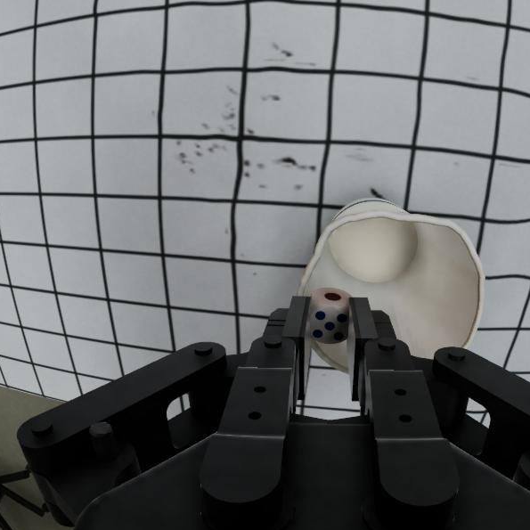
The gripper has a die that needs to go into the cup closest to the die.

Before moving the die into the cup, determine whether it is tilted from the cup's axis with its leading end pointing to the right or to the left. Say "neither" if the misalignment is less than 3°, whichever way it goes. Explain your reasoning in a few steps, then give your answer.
Leading end at (329, 305)
10 mm back along its center line: (329, 317)
If it were straight, that would be at (329, 318)
The difference has a component of 0.2 px to the right
At about 2.69 px/mm, that's 0.2 / 2.69 = 0.1 mm
Its rear end leans asin(0.1 / 10) = 1° that way, so its leading end points to the left
So: neither

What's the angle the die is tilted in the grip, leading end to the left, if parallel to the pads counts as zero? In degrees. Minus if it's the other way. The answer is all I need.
0

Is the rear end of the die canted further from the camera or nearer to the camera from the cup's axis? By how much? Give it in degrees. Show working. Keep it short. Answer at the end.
If it were straight, the die would be seen about 29° from end-on
It's seen about 28° from end-on
Its rear end leans 29 - 28 = 1° nearer to the camera, so its leading end points further from the camera
So: 1° nearer

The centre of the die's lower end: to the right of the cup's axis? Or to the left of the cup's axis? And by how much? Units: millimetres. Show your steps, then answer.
Leading end at (329, 305), cup at (396, 301)
Gap along the axis ≈ 1.0 mm
Pushed straight in, it lands at (329, 304)
Its miss has a component of 66.8 px to the left
Scale that way ≈ 2.54 px/mm
Offset = 66.8 / 2.54 = 26.3 mm
So: 26.3 mm left

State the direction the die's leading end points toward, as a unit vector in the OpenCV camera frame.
[0.05, -0.37, 0.93]
